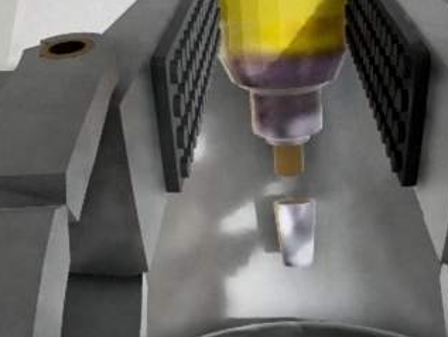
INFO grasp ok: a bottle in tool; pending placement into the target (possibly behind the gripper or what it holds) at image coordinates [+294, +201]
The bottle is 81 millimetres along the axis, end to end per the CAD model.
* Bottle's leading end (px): [289, 171]
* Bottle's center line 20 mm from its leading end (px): [285, 96]
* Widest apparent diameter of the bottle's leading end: 29 px
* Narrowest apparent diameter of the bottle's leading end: 11 px
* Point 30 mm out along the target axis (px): [287, 83]
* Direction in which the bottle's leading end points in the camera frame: [0.05, 0.99, 0.15]
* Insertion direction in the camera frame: [0.06, 0.99, -0.13]
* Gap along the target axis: 7.6 mm
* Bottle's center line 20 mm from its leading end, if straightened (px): [284, 93]
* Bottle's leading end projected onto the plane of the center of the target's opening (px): [290, 200]
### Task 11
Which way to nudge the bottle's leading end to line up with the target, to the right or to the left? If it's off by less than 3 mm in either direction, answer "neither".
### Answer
neither
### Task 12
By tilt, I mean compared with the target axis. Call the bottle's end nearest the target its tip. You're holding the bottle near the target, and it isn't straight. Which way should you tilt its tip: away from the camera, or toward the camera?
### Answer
toward
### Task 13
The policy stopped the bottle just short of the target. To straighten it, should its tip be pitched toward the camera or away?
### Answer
Its tip should be pitched toward the camera.
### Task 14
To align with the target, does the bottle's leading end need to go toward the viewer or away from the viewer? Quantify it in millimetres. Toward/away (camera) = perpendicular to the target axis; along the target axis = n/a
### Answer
Unclear from this view: probably between 11.0 mm toward and 1.0 mm toward. A closer look or another angle would help.
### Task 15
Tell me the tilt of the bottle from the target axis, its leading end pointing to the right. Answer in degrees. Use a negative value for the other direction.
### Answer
-1
